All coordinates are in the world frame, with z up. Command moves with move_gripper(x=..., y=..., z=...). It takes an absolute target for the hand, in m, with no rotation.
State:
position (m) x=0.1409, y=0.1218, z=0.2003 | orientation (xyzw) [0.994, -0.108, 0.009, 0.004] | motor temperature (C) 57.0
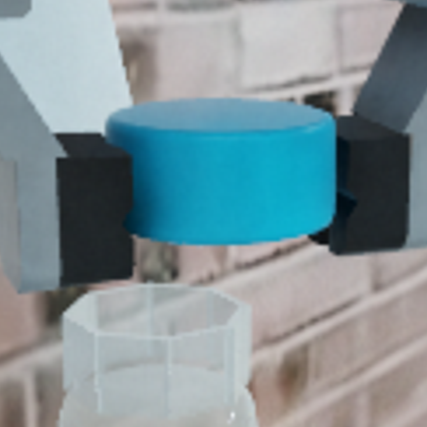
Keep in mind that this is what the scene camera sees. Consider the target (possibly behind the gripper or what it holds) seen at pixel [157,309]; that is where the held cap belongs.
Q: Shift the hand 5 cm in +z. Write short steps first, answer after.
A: Now at x=0.1409, y=0.1218, z=0.2003
Move by x=0.0000, y=0.0000, z=0.0500
x: 0.1409 + 0.0000 = 0.1409
y: 0.1218 + 0.0000 = 0.1218
z: 0.2003 + 0.0500 = 0.2503
Final answer: move_gripper(x=0.1409, y=0.1218, z=0.2503)
